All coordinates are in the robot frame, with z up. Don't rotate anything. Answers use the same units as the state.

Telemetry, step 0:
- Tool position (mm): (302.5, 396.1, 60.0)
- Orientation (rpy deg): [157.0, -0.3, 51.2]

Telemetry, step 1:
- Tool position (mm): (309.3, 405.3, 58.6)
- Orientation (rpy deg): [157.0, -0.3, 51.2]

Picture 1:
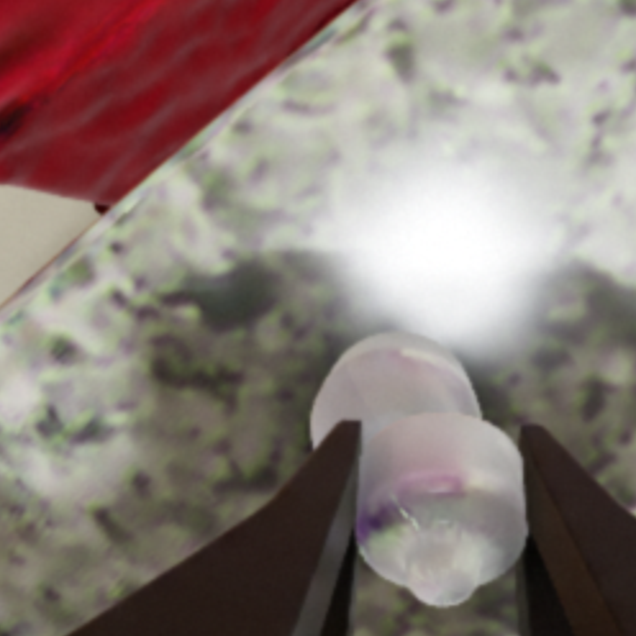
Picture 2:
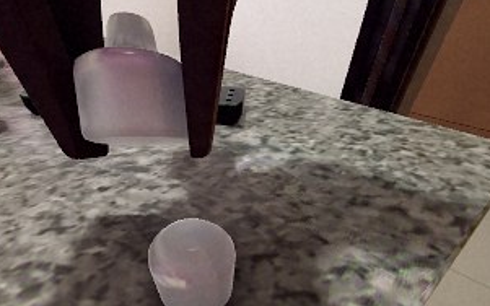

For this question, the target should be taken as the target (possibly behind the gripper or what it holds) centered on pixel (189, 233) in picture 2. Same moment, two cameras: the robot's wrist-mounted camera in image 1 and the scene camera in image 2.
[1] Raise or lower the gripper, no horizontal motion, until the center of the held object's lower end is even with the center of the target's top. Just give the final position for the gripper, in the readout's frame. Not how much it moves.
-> (309.3, 405.3, 27.5)

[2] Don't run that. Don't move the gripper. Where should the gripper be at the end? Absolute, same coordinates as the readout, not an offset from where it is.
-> (309.3, 405.3, 58.6)

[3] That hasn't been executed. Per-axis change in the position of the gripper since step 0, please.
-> (6.8, 9.2, -1.4)
